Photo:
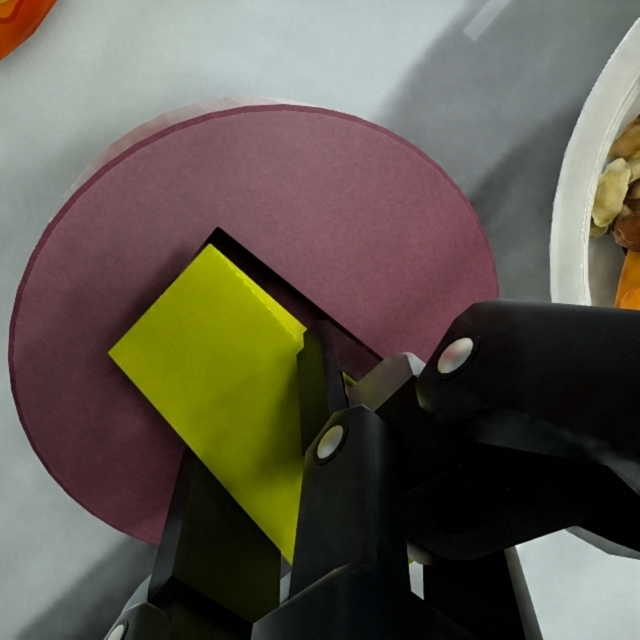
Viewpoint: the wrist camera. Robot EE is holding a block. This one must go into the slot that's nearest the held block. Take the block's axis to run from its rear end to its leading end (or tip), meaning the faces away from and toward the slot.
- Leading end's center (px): [277, 397]
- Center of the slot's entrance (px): [281, 365]
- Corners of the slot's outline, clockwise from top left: [217, 225], [415, 384], [331, 475], [119, 342]
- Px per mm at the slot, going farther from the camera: 3.9
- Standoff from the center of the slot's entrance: 12.7 mm
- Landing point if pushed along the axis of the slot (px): [264, 368]
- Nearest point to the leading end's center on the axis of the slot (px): [295, 394]
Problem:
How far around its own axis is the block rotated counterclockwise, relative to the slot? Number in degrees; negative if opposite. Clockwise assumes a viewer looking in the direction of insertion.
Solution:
-2
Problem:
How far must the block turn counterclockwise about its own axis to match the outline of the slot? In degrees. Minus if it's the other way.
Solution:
2
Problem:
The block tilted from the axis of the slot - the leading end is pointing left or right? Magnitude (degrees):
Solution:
12° right
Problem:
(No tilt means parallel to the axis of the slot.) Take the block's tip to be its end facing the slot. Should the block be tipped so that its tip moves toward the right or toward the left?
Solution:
Its tip should move toward the left.
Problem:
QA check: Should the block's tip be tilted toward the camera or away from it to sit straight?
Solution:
The tip should be tilted 5° toward the camera.
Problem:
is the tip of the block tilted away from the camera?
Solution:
yes
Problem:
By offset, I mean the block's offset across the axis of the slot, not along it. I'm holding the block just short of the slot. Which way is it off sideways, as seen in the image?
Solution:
Left.
